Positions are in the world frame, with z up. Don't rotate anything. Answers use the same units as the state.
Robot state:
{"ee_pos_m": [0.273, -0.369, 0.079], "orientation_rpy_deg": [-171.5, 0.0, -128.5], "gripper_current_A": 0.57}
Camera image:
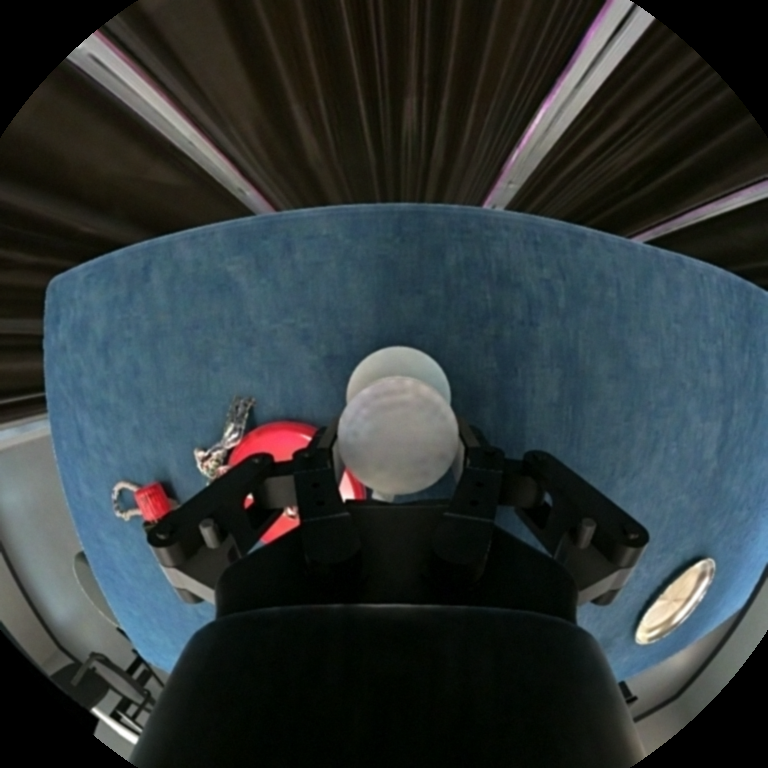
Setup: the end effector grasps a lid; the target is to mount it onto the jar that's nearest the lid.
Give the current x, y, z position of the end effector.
[0.273, -0.369, 0.079]
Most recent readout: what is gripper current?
0.57 A
